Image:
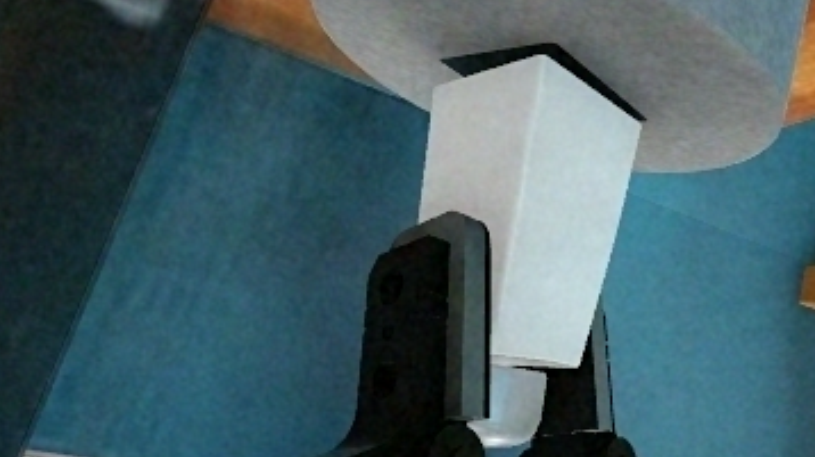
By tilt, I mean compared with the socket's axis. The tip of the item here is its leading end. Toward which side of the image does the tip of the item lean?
Left
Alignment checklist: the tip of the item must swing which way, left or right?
right
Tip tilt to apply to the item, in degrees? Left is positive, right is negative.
-5°
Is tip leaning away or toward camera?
away
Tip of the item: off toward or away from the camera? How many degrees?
Away, 4°
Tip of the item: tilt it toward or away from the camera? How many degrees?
Toward, 4°
